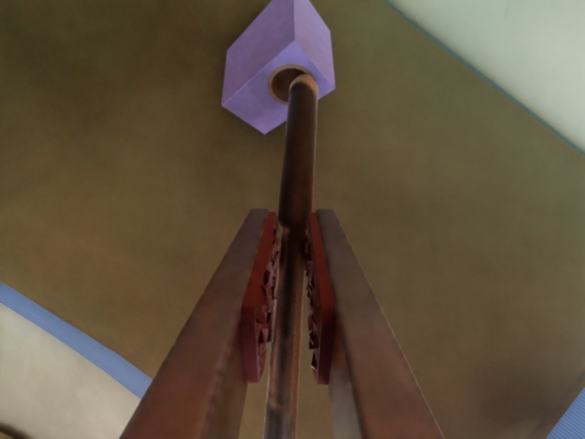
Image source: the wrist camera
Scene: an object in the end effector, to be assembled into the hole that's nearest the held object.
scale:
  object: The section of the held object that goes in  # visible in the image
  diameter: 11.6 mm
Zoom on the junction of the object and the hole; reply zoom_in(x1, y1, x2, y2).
zoom_in(210, 10, 380, 180)
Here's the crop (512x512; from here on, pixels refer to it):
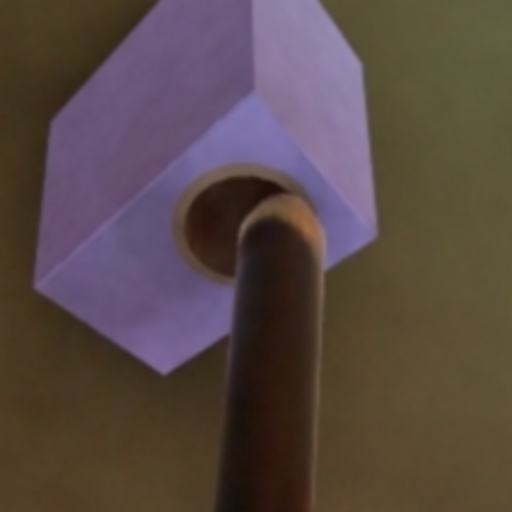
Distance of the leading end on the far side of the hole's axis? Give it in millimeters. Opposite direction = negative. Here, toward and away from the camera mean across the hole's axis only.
-4.6
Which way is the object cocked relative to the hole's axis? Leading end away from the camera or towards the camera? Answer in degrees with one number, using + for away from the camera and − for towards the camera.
0
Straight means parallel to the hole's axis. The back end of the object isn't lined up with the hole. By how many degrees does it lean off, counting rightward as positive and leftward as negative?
-5°
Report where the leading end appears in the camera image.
[283, 218]
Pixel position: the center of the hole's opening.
[244, 231]
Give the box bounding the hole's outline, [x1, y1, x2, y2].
[184, 175, 304, 278]
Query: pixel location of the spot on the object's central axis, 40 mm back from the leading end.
[265, 476]
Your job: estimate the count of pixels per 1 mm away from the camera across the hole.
5.9
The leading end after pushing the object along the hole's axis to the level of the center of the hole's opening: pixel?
[282, 200]
